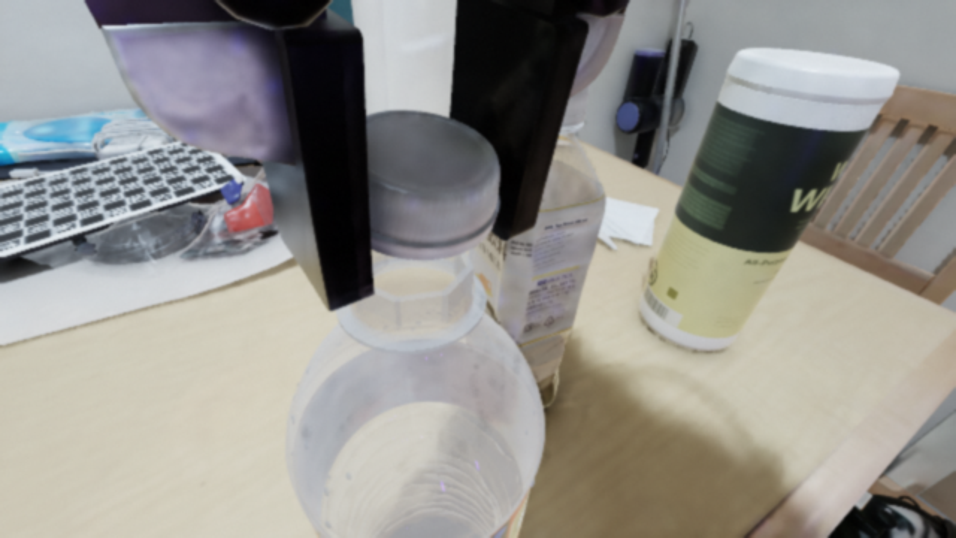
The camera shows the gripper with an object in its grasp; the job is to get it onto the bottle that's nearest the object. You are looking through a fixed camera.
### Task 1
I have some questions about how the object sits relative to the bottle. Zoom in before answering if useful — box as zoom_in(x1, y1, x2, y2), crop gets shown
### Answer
zoom_in(220, 90, 510, 380)
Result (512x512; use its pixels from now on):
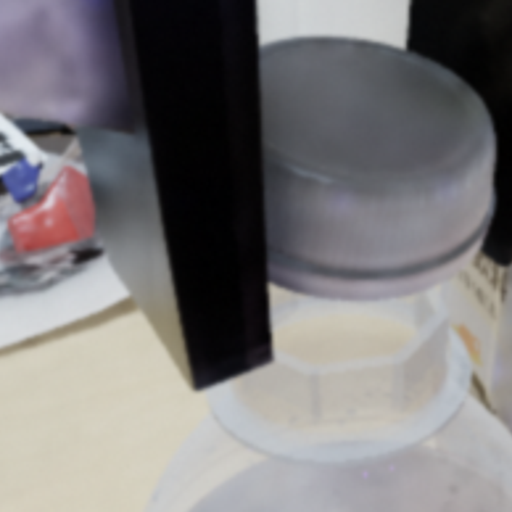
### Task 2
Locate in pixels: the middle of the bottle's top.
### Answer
(339, 301)
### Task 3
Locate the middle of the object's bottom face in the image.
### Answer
(348, 201)
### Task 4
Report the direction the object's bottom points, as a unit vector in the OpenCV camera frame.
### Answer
[-0.21, 0.64, 0.74]
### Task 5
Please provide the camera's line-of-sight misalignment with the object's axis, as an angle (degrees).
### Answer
49
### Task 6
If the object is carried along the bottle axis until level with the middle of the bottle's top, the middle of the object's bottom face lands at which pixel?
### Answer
(351, 297)
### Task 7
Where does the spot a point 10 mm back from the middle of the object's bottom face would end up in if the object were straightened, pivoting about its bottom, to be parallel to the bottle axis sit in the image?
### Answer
(344, 103)
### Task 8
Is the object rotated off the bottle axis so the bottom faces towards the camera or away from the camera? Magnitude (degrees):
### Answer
14 degrees away
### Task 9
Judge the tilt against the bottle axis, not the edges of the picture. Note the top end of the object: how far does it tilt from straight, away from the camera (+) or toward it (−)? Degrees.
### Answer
-14°
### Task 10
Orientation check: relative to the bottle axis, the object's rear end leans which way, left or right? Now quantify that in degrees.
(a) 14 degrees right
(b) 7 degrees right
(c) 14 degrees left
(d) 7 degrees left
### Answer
b
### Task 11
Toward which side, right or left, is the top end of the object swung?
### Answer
right
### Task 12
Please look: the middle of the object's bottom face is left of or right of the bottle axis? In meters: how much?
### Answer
0.001 m right
